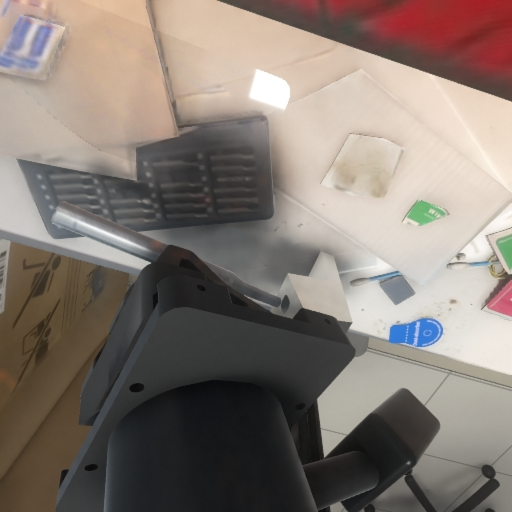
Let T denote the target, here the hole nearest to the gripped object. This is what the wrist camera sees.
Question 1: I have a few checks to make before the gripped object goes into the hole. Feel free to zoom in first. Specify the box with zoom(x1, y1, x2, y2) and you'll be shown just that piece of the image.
zoom(220, 240, 320, 340)
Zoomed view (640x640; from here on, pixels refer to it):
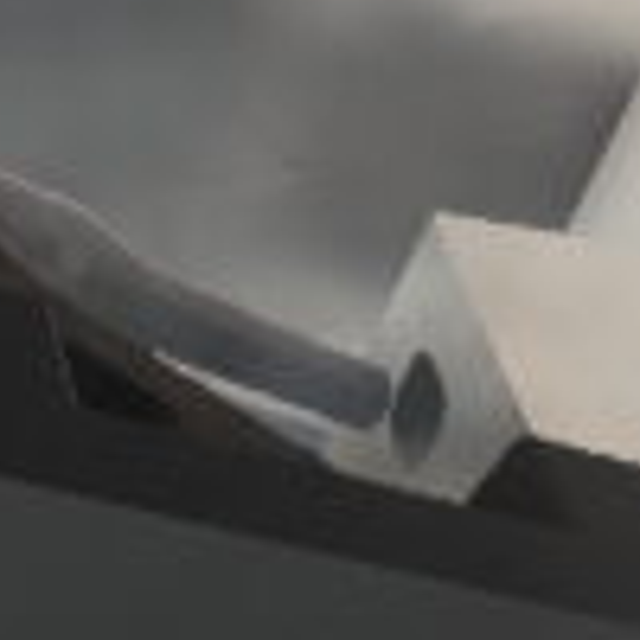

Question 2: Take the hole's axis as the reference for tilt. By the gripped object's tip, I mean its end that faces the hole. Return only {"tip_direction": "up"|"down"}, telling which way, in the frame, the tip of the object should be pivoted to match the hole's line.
{"tip_direction": "up"}

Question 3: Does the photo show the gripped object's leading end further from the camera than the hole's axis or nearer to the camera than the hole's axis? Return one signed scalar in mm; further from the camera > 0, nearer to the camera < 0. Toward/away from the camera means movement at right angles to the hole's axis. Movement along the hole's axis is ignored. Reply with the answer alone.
-1.6

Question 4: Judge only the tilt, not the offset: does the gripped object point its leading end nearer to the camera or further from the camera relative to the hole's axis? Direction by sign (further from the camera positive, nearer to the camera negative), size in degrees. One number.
-0.7

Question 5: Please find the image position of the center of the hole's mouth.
(417, 411)

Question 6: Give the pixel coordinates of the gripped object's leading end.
(382, 404)

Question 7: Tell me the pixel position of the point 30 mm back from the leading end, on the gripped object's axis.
(94, 286)

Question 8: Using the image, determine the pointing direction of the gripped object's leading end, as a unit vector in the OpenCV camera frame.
[0.87, 0.39, 0.31]

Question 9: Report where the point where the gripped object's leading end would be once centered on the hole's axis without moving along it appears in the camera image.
(374, 405)

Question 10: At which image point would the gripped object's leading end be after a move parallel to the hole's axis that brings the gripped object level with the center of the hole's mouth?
(425, 410)
